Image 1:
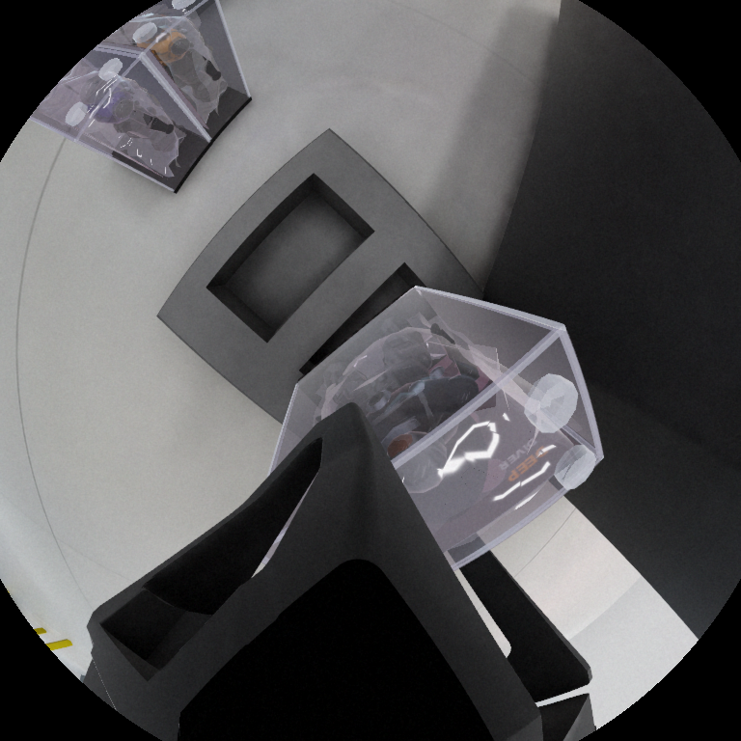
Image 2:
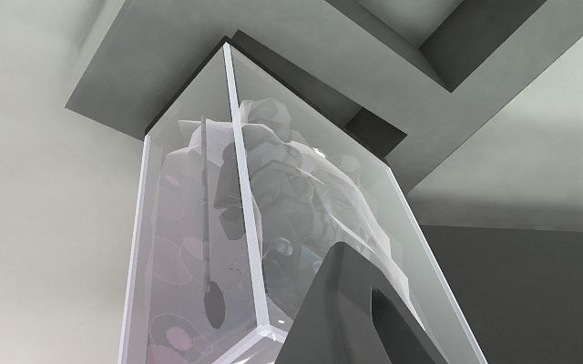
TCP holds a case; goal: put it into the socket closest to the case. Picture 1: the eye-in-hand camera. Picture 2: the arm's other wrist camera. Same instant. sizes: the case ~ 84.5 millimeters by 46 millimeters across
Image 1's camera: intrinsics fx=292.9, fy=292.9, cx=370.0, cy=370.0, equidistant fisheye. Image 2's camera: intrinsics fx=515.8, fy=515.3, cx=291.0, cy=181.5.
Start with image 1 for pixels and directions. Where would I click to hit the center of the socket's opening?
[380, 344]
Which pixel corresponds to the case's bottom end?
[379, 363]
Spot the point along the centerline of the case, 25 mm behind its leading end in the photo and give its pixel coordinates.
[385, 379]
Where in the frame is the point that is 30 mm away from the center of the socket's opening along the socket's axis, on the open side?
[393, 358]
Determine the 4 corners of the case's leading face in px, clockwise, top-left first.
[296, 380], [413, 284], [458, 347], [348, 432]
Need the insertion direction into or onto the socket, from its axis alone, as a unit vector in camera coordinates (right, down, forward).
[-0.18, -0.31, 0.93]
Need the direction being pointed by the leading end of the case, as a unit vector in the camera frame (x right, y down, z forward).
[-0.11, -0.33, 0.94]
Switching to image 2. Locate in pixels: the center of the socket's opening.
[293, 132]
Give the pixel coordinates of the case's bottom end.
[273, 145]
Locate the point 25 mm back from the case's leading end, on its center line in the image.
[282, 185]
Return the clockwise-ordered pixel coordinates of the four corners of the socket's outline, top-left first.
[238, 29], [408, 134], [333, 206], [165, 129]
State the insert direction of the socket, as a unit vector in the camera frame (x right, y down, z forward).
[-0.18, -0.67, 0.72]
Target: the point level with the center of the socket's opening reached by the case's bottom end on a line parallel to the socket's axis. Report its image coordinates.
[270, 132]
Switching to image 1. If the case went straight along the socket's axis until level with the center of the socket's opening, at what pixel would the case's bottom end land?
[376, 359]
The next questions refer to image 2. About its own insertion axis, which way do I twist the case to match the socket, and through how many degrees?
Counterclockwise, through 5.6 degrees.
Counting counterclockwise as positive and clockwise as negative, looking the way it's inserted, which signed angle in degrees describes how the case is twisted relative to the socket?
-5.6°
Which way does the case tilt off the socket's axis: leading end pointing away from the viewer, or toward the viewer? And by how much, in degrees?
4.2 deg away
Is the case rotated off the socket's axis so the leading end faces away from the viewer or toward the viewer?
Away
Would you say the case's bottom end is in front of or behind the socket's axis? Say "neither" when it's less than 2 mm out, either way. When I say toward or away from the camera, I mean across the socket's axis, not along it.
In front
